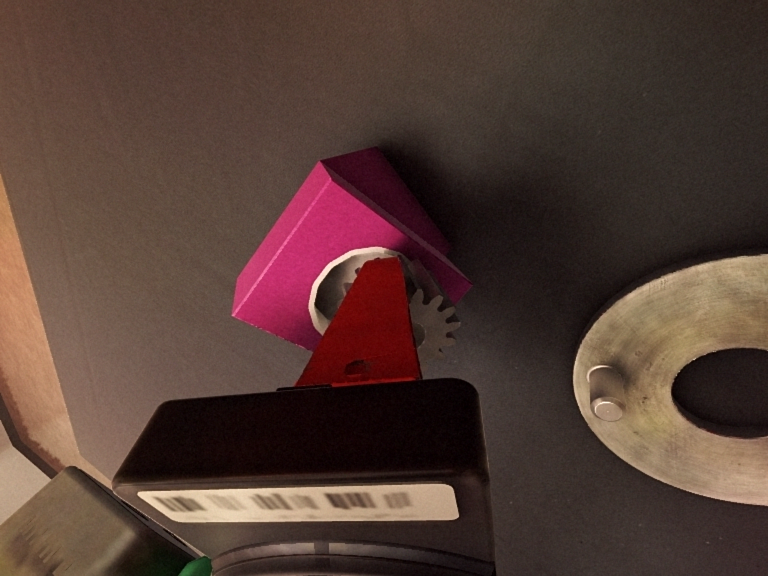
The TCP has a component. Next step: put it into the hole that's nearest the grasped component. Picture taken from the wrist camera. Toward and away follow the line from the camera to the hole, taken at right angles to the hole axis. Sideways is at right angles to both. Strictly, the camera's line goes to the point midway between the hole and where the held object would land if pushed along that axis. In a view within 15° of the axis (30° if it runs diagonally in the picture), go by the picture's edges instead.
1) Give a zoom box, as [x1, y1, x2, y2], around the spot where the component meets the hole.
[240, 190, 510, 460]
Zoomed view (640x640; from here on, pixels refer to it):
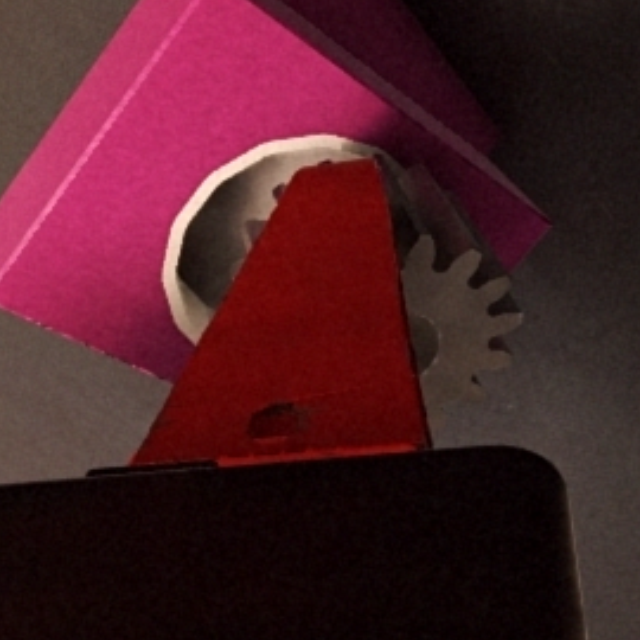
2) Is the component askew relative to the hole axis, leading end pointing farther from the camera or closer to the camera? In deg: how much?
closer, 4°
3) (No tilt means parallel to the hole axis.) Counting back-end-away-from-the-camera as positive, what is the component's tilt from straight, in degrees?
4 degrees
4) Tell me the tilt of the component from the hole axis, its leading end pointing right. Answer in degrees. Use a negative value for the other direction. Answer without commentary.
3
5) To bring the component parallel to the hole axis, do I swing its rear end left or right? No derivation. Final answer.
right
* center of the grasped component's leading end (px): (350, 258)
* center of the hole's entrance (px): (304, 265)
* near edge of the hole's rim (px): (250, 162)
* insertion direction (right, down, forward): [-0.27, -0.47, 0.84]
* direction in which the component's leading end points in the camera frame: [-0.25, -0.54, 0.80]
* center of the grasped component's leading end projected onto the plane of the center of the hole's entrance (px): (343, 246)
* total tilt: 5°
